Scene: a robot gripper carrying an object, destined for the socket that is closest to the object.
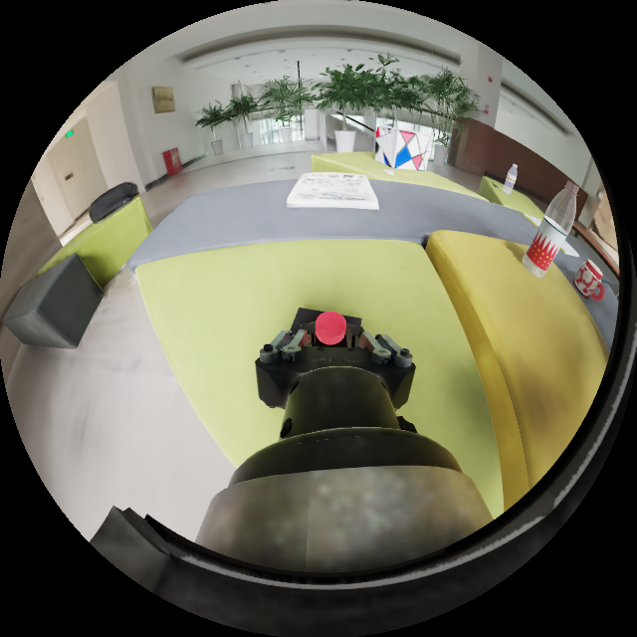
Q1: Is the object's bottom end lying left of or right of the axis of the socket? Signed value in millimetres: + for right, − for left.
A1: +1

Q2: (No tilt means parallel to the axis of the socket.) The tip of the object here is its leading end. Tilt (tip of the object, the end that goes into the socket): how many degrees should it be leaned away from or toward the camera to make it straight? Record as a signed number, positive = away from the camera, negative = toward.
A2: -5°

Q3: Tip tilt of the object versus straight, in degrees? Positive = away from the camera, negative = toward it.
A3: +5°
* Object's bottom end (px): [330, 332]
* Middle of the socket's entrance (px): [329, 330]
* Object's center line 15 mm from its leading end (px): [330, 325]
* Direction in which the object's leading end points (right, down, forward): [0.02, 0.55, 0.84]
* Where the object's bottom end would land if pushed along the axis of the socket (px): [330, 333]
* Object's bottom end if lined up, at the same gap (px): [329, 330]
